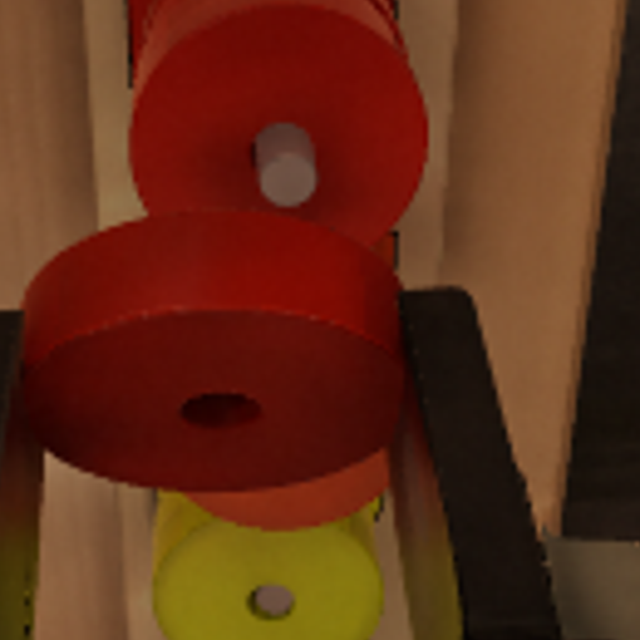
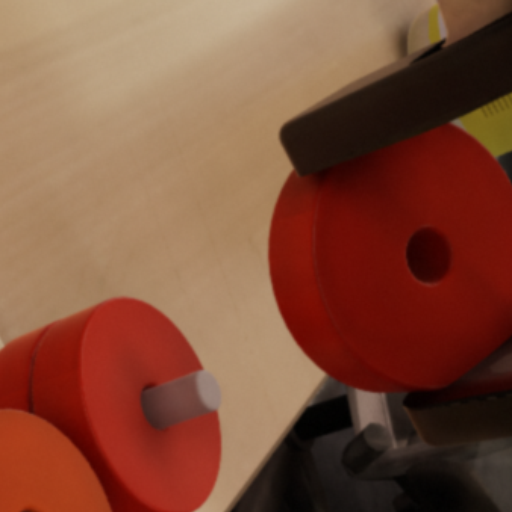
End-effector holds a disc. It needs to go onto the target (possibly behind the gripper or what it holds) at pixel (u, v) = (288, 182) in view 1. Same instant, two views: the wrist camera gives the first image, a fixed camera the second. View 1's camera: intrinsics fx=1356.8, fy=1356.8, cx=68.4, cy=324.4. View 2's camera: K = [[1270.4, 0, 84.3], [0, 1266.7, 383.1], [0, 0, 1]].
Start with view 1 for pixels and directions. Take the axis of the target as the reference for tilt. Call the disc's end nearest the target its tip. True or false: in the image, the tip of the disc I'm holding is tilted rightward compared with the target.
True

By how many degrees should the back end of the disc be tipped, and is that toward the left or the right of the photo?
2°, toward the right.

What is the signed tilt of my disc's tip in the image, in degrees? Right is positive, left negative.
2°

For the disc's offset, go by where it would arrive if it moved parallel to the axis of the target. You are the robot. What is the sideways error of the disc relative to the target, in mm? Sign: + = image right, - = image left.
-9.3 mm

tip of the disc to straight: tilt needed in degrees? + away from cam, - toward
+30°

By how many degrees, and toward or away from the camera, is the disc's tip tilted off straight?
30 degrees, toward the camera.

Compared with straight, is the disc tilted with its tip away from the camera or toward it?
It's tilted with its tip toward the camera.
